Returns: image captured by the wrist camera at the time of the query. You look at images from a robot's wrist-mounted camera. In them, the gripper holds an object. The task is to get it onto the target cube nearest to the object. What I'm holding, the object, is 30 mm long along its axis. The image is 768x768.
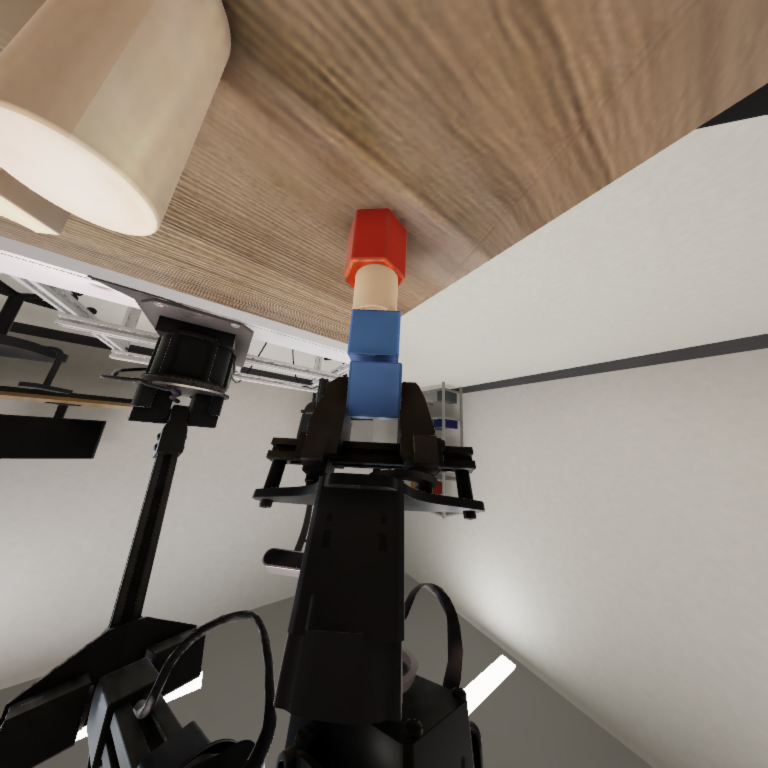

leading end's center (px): (376, 368)
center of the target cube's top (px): (374, 362)
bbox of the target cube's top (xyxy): [346, 353, 399, 370]
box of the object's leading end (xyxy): [349, 359, 402, 375]
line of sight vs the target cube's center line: 71°
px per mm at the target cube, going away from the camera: 0.5
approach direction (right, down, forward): [0.06, -0.97, 0.24]
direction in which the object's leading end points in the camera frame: [0.05, -0.98, 0.20]
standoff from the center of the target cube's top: 4.2 mm
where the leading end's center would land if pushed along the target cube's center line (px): (377, 361)
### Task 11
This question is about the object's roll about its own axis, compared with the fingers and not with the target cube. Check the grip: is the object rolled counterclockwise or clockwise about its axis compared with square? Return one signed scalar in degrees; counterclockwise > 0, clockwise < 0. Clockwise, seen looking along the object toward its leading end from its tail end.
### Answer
-1
